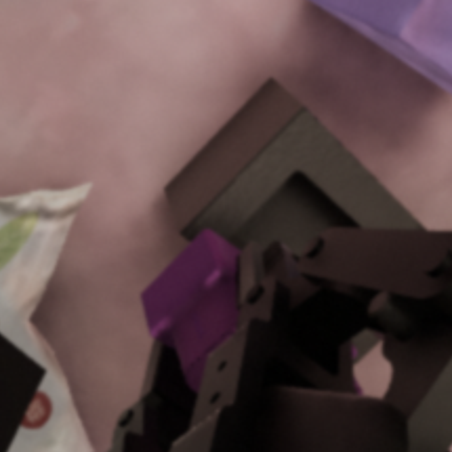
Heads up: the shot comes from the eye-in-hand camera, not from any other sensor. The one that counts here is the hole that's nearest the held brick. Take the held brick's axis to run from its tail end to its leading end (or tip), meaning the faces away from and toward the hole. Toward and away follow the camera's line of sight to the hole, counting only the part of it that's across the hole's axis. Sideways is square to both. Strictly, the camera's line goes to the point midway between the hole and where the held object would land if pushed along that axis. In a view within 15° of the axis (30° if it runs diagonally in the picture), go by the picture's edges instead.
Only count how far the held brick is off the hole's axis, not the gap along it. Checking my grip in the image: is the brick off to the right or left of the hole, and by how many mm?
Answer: Left, 30.2 mm

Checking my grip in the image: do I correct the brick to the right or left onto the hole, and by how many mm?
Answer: Right, 30.2 mm

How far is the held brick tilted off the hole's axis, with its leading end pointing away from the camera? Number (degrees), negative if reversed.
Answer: -5

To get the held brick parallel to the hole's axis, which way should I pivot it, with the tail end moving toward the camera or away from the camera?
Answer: Toward

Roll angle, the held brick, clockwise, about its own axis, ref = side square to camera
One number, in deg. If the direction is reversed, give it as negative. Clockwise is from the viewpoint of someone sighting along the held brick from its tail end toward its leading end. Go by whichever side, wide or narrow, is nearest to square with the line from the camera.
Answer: -27
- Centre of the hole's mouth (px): [327, 261]
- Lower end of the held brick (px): [245, 309]
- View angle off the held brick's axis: 42°
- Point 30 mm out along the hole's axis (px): [362, 311]
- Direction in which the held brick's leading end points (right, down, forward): [-0.24, -0.41, 0.88]
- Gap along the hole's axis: 6.3 mm
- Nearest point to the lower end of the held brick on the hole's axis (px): [334, 270]
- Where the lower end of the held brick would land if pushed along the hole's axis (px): [240, 298]
